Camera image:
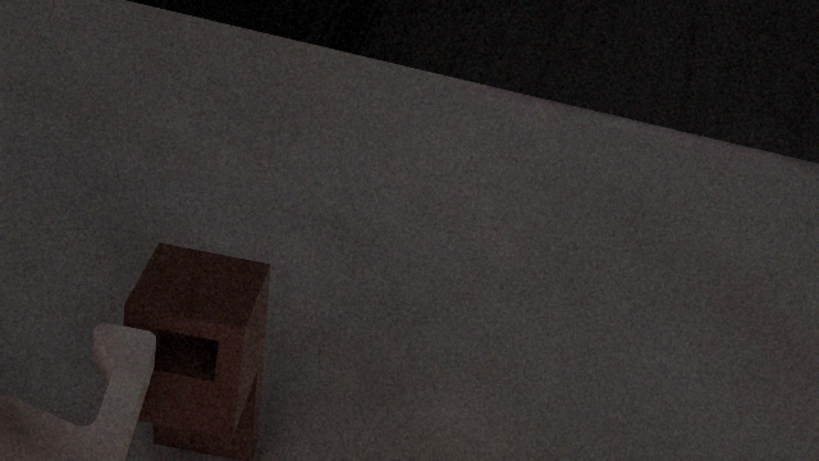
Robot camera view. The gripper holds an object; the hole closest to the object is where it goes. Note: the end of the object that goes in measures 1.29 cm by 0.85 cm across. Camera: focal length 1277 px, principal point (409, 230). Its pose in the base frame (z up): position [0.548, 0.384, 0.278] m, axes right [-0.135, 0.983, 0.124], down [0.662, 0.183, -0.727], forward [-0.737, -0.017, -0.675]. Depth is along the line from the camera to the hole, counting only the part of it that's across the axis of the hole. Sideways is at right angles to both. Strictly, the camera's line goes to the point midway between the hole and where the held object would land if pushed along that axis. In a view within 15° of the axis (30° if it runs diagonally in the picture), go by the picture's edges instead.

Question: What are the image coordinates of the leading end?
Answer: (127, 340)
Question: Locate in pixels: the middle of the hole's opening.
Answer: (181, 354)
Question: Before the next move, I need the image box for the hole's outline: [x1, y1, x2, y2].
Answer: [145, 327, 218, 381]
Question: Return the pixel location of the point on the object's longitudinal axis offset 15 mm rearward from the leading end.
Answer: (108, 395)
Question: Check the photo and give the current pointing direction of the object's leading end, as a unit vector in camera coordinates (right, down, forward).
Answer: [0.09, -0.69, 0.72]
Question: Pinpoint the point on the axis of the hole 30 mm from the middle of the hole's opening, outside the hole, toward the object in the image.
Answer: (142, 440)
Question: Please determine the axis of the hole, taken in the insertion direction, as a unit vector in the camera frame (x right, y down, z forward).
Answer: [0.10, -0.48, 0.87]
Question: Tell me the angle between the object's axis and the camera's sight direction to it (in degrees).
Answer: 51
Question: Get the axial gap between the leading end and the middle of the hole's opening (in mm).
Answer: 9
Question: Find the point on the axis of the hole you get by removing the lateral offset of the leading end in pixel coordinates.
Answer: (170, 379)
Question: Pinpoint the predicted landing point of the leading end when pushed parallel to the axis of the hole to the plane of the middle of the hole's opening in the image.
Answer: (139, 316)
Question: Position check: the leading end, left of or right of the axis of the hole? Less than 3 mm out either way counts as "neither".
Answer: Left
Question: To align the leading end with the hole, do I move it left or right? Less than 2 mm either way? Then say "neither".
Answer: Right
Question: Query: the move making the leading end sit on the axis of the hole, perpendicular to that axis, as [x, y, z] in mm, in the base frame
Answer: [1.8, 9.7, -7.7]
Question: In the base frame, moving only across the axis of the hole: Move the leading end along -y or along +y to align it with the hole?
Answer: +y
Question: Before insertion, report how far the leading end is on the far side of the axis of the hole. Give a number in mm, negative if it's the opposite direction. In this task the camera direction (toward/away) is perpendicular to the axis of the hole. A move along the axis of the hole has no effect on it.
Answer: -5
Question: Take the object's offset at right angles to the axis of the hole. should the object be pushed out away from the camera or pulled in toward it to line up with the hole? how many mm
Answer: pushed out away from the camera, 5 mm
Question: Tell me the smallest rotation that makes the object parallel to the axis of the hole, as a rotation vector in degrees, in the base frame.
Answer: [1, -14, -3]
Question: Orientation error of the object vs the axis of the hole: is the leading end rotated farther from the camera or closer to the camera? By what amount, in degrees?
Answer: 13° closer
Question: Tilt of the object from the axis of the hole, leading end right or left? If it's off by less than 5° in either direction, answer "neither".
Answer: Left
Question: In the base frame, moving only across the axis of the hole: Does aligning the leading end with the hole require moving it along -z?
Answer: Yes
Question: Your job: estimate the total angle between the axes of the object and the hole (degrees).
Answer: 15
